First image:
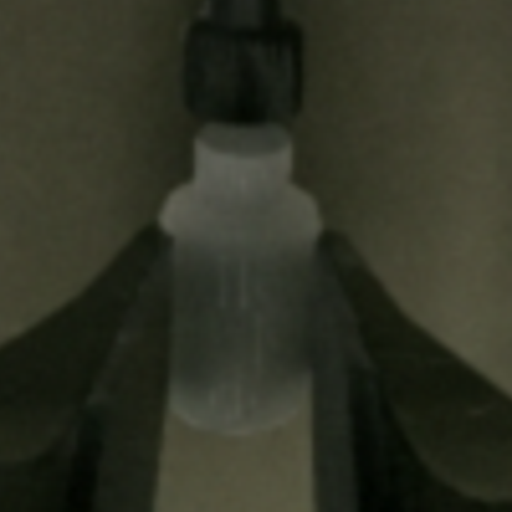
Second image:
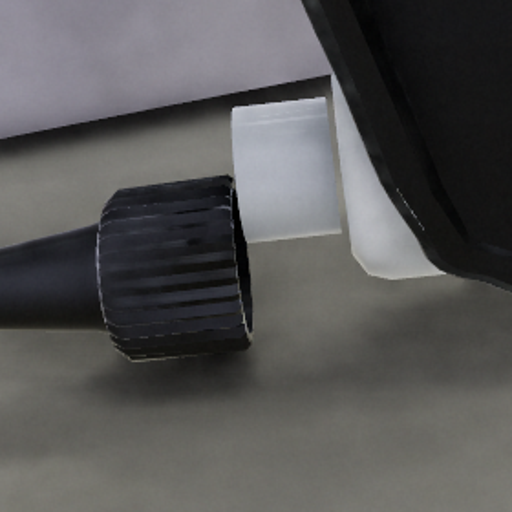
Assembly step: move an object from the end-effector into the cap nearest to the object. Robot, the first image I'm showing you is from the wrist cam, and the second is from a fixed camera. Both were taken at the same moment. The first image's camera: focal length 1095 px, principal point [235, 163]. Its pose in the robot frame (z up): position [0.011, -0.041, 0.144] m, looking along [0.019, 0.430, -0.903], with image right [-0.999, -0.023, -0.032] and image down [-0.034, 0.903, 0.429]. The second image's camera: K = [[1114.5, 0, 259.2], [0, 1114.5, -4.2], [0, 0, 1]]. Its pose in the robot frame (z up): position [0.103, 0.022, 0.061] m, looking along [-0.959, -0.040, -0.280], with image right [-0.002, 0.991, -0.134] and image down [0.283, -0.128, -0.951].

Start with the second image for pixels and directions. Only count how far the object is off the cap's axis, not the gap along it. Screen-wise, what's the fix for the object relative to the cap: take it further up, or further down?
Take it further down on the screen.

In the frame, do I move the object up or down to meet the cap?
down

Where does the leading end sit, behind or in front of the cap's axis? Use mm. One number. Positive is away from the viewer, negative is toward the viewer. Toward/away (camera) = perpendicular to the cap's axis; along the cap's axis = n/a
-3.2

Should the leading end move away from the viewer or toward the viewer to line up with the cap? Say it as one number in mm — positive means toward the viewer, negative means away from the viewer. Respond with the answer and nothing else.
-3.2
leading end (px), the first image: [244, 136]
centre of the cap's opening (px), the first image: [242, 105]
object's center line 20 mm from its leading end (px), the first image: [238, 272]
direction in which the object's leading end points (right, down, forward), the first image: [0.03, -0.90, -0.44]
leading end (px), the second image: [240, 174]
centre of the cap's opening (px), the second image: [242, 259]
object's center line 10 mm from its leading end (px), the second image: [353, 162]
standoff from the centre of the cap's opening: 1.0 mm
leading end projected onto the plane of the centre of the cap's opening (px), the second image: [229, 176]
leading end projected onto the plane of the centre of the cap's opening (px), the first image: [244, 129]
